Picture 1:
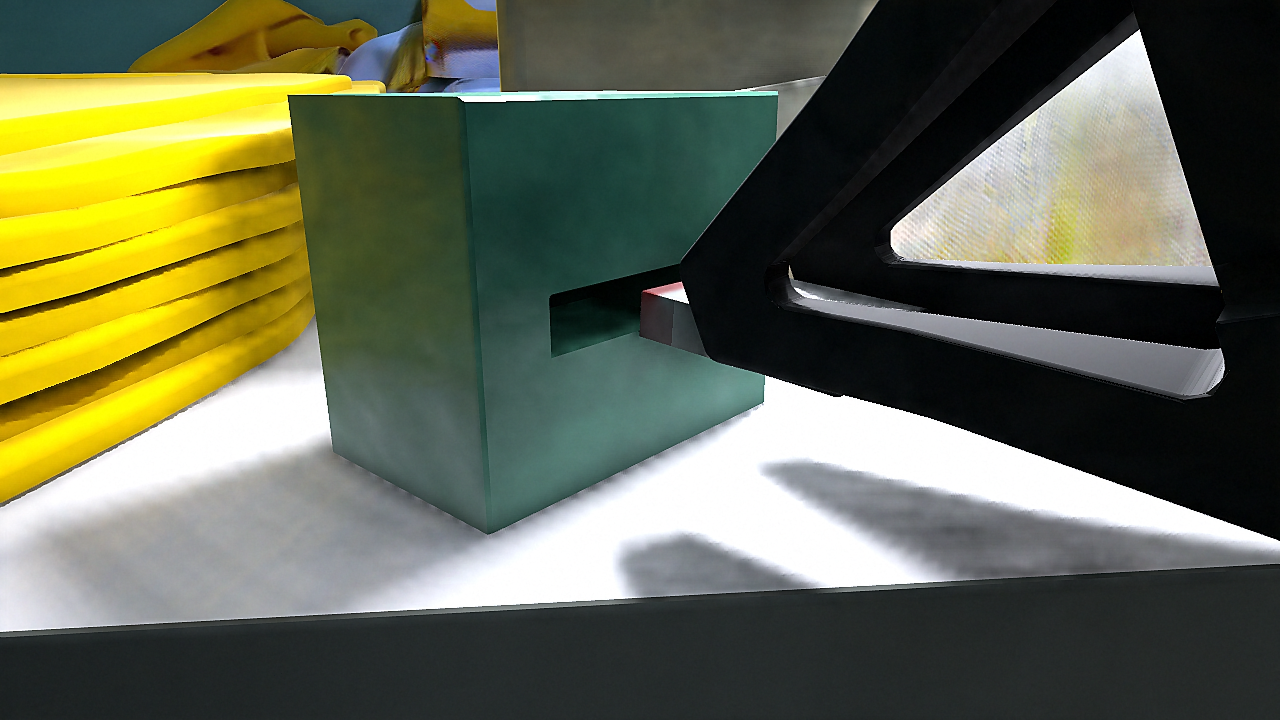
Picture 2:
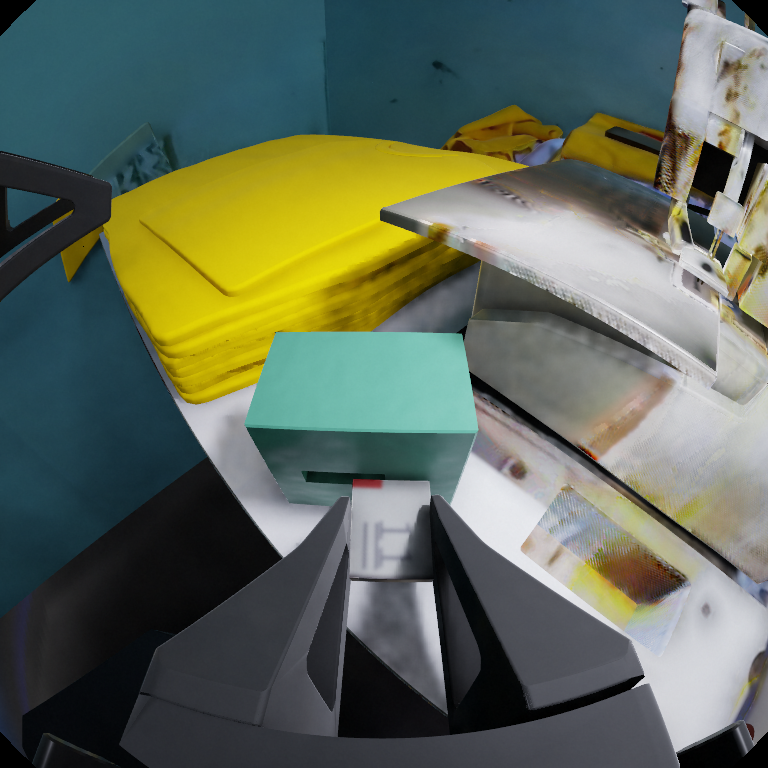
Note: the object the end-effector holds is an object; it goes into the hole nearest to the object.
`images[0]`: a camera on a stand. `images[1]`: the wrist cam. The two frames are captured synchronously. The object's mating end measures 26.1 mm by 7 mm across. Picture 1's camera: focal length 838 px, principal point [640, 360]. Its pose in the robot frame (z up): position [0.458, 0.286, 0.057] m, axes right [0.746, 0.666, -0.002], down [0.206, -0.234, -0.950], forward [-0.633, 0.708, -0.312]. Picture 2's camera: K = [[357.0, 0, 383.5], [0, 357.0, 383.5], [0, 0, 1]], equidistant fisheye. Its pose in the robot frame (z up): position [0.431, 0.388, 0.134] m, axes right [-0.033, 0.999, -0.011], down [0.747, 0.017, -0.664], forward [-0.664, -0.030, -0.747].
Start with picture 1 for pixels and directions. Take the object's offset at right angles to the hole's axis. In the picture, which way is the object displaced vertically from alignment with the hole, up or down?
Up
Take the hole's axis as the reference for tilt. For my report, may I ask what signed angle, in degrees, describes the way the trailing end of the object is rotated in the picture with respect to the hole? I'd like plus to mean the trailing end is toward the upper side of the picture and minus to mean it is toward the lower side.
-3°
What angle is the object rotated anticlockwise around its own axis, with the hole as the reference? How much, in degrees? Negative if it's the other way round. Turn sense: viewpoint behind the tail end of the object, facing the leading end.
-1
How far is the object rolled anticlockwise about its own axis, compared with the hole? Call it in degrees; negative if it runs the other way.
-1
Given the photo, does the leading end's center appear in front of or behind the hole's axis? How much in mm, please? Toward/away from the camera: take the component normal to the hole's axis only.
behind, 15.6 mm
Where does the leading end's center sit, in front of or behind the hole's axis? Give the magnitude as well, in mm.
behind, 15.6 mm
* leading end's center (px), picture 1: [692, 299]
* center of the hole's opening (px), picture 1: [621, 307]
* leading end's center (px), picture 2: [391, 483]
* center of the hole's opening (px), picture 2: [343, 478]
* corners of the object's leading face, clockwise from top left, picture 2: [352, 478], [429, 480], [427, 488], [354, 486]
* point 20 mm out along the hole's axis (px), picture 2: [338, 535]
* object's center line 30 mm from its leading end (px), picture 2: [388, 571]
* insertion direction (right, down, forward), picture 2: [0.03, -0.75, 0.66]
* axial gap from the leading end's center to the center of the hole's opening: 0.5 mm
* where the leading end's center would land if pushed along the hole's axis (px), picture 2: [391, 482]
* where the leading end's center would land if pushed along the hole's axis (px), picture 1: [690, 298]
